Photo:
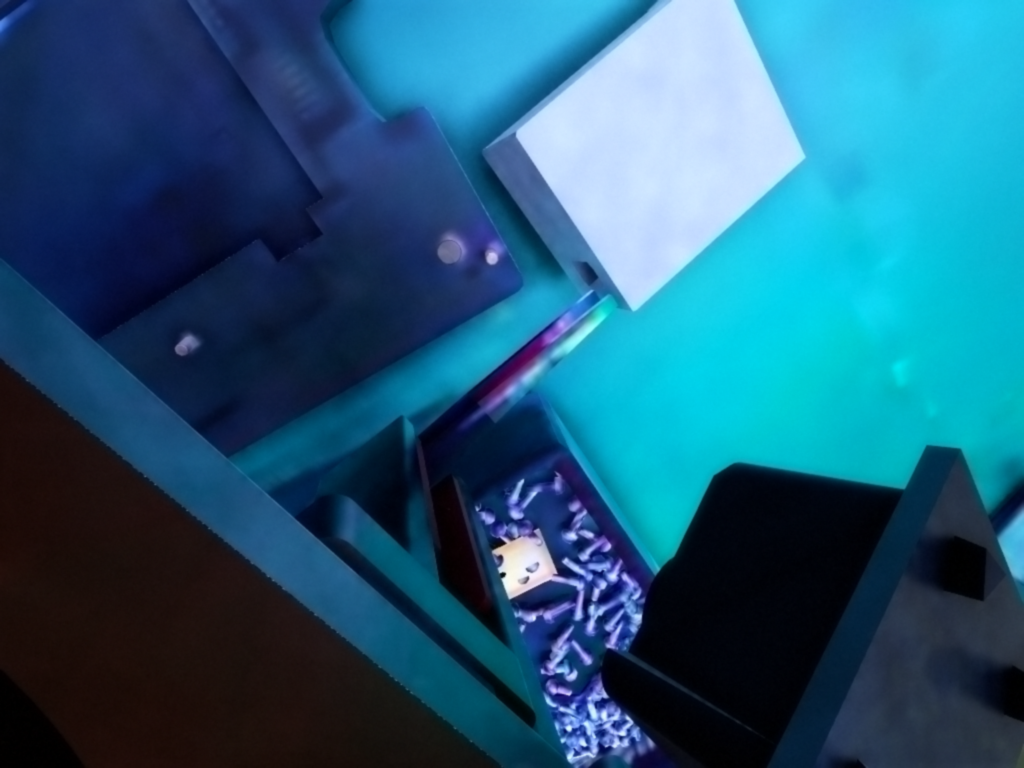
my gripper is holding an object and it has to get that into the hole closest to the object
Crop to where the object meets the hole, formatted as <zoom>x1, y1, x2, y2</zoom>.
<zoom>480, 200, 690, 410</zoom>
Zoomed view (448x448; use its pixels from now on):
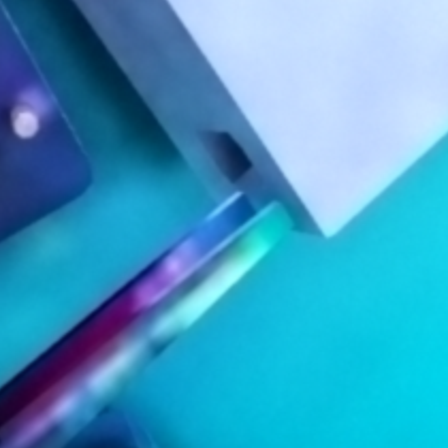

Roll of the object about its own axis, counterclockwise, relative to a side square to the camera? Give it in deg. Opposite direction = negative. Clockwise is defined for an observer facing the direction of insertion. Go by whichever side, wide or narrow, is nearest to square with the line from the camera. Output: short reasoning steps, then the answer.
Across its leading end, its midline runs from (258,195) to (273,218)
Square to the camera, that would run from (255,195) to (276,218)
So it's rolled about 29° clockwise
Final answer: -29

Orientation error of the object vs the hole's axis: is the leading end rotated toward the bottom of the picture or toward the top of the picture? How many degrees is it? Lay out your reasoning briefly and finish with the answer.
Leading end at (266,207)
30 mm back along its center line: (55,398)
If it were straight, that would be at (53,396)
The difference has a component of 2.8 px toward the bottom of the picture
At about 9.75 px/mm, that's 2.8 / 9.75 = 0.3 mm
Its back end leans asin(0.3 / 30) = 1° that way, so its leading end points toward the top of the picture
Final answer: 1° up

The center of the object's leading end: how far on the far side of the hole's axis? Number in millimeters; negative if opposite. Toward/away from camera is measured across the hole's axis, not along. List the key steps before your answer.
Leading end at (266,207), hole at (230,159)
Gap along the axis ≈ 1.1 mm
Pushed straight in, it lands at (273,200)
Its miss has a component of 5.6 px to the near side
Scale that way ≈ 3.03 px/mm
Offset = 5.6 / 3.03 = 1.8 mm
Final answer: -1.8

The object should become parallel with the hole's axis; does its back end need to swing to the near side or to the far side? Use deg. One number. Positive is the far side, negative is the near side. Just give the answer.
1

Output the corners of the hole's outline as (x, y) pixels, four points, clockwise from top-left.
(192,129), (230,132), (270,189), (229,183)

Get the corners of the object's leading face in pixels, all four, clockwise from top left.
(238,189), (280,201), (295,225), (253,212)
